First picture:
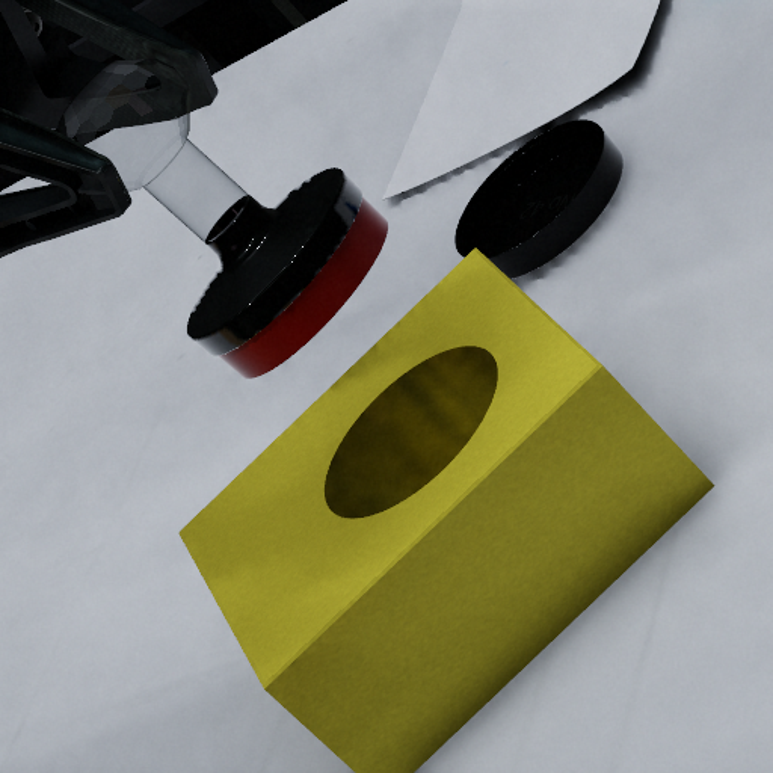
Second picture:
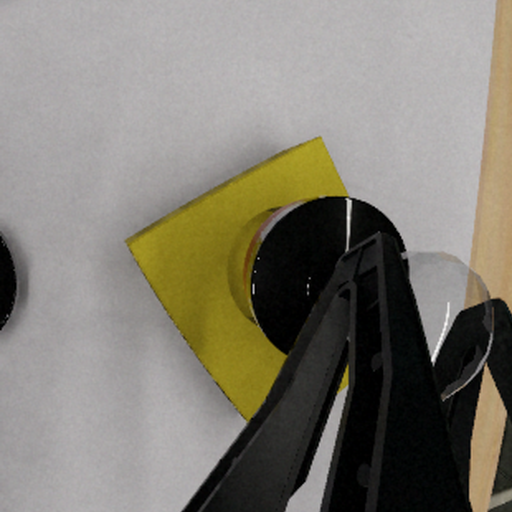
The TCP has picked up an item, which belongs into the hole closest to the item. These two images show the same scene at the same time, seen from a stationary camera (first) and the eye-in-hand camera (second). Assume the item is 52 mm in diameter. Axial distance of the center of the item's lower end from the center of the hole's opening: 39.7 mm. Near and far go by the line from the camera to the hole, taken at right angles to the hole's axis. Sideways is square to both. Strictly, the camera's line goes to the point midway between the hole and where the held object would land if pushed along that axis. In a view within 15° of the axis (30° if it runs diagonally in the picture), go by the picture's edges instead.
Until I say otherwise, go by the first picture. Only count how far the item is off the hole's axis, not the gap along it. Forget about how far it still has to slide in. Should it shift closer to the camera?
Yes
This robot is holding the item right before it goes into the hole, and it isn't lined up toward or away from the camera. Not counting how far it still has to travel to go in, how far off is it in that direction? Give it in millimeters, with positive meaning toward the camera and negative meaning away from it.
-4.5 mm
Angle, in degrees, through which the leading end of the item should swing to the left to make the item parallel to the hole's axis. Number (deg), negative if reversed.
3.2
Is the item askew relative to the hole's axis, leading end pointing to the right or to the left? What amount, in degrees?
right, 3.2 degrees
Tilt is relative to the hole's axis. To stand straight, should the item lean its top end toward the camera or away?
toward
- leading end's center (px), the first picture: (313, 297)
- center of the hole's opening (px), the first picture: (409, 431)
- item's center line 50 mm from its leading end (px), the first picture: (154, 153)
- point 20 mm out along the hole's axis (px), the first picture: (355, 376)
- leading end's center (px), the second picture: (316, 273)
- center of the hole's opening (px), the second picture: (288, 270)
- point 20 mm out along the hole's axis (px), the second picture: (309, 274)
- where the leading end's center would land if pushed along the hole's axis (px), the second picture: (272, 264)
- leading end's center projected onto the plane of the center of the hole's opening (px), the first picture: (421, 407)
